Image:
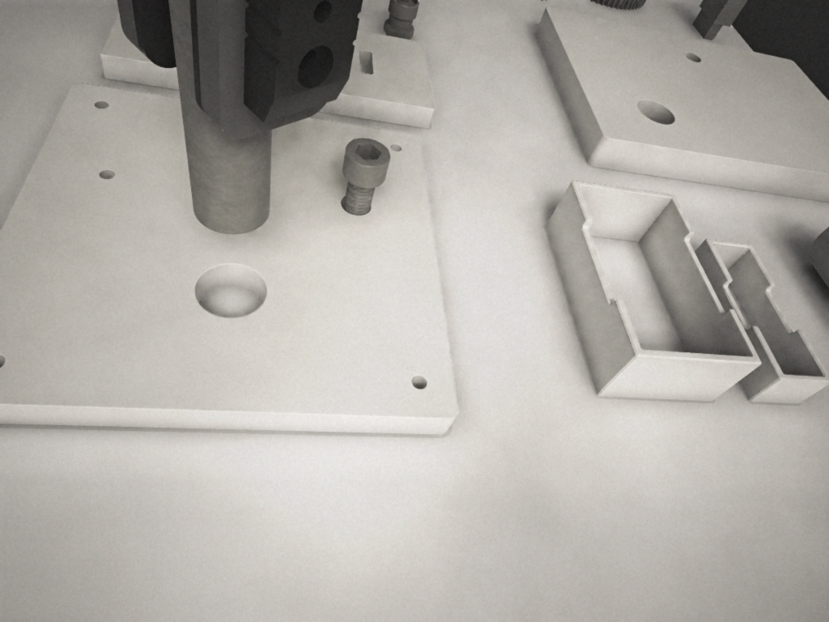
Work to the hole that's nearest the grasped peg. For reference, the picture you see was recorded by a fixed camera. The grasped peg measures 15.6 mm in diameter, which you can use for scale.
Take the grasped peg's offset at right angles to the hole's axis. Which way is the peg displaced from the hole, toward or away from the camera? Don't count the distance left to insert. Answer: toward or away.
away
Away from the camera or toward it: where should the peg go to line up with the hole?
Toward it
